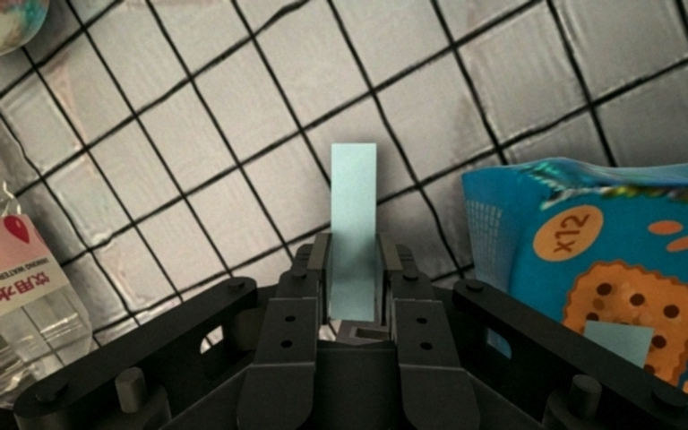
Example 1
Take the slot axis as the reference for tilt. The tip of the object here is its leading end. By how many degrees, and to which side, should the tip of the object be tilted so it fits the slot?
1.7° to the left
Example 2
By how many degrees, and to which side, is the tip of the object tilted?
1.7° to the right
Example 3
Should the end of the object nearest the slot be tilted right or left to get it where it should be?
left
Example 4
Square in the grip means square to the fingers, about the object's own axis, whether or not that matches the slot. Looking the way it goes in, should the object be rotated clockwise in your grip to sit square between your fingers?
No
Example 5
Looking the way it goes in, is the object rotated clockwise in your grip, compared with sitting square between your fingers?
Yes
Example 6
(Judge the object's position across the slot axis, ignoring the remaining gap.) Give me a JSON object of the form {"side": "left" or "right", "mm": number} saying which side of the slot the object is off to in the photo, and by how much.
{"side": "left", "mm": 12.9}
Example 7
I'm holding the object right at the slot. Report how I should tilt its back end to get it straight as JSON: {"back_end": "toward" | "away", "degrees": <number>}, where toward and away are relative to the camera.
{"back_end": "toward", "degrees": 11.6}
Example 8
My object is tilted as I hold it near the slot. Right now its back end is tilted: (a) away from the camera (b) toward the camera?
a
